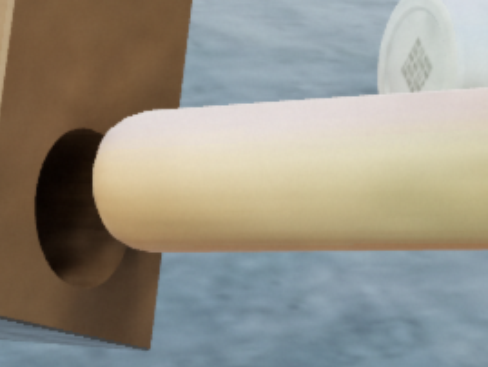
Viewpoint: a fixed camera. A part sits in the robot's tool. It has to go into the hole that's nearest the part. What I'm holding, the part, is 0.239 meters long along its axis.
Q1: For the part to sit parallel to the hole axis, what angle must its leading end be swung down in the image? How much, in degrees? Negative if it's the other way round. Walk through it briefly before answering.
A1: Leading end at (116, 183)
30 mm back along its center line: (369, 175)
If it were straight, that would be at (368, 183)
The difference has a component of 8.0 px up in the image
At about 10.27 px/mm, that's 8.0 / 10.27 = 0.8 mm
Its back end leans asin(0.8 / 30) = 2° that way, so its leading end points down in the image
=> -2
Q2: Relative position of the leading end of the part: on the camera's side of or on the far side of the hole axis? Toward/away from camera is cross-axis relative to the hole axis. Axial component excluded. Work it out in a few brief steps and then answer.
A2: Leading end at (116, 183), hole at (85, 208)
Gap along the axis ≈ 1.5 mm
Pushed straight in, it lands at (105, 183)
Its miss has a component of 19.6 px away from the camera
Scale that way ≈ 5.41 px/mm
Offset = 19.6 / 5.41 = 3.6 mm
=> Far side
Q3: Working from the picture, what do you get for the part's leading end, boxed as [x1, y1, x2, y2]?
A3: [82, 123, 149, 242]
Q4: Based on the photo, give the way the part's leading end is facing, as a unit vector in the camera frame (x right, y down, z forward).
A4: [-0.85, -0.02, 0.52]
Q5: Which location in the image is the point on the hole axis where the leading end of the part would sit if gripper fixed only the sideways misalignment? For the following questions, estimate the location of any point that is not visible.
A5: (97, 208)
